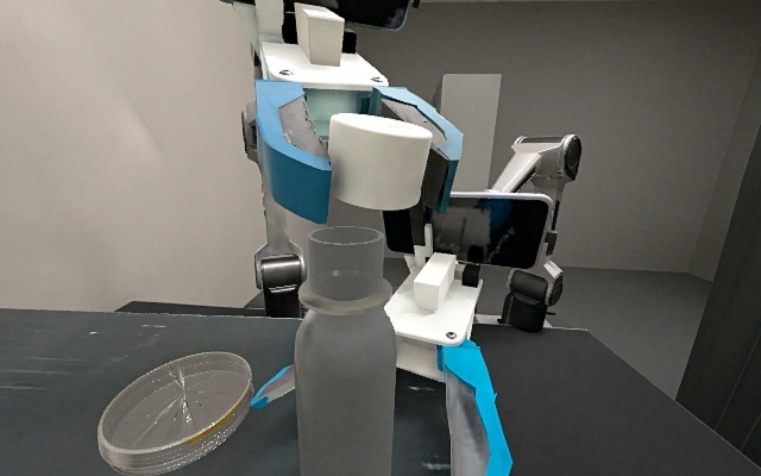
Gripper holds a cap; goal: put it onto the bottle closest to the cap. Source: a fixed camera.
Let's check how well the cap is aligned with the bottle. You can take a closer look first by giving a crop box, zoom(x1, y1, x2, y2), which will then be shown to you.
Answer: zoom(250, 100, 490, 340)
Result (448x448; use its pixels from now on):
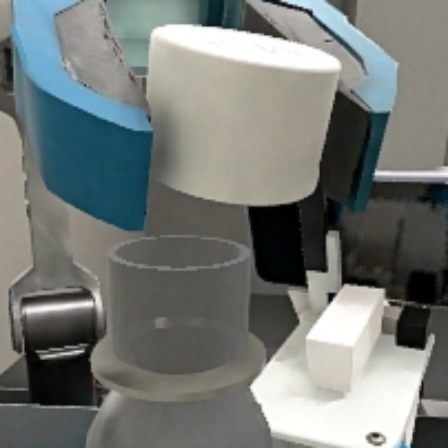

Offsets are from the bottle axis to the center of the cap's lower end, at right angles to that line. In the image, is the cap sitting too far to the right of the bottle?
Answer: Yes

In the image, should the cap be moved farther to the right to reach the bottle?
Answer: No

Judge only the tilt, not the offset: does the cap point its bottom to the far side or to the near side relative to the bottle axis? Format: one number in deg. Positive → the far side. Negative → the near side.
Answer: 16

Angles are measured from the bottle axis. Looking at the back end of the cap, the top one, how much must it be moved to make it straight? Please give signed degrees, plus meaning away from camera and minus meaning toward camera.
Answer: +16°

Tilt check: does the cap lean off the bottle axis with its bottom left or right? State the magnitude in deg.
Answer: Left, 6 deg

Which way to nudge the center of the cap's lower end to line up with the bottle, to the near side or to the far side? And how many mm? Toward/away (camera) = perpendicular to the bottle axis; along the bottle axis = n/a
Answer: Can't tell exactly from this view: somewhere between 4 mm to the near side and 6 mm to the far side. A closer look or another angle would help.

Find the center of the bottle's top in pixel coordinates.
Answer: [180, 250]

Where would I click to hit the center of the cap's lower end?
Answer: [229, 166]

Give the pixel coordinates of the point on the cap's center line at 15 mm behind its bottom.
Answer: [239, 101]

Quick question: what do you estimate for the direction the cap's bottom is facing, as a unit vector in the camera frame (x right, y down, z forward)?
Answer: [-0.16, 0.85, 0.50]

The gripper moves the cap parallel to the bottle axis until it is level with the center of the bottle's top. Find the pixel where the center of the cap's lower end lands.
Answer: [227, 253]

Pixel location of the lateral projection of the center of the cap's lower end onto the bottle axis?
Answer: [179, 164]
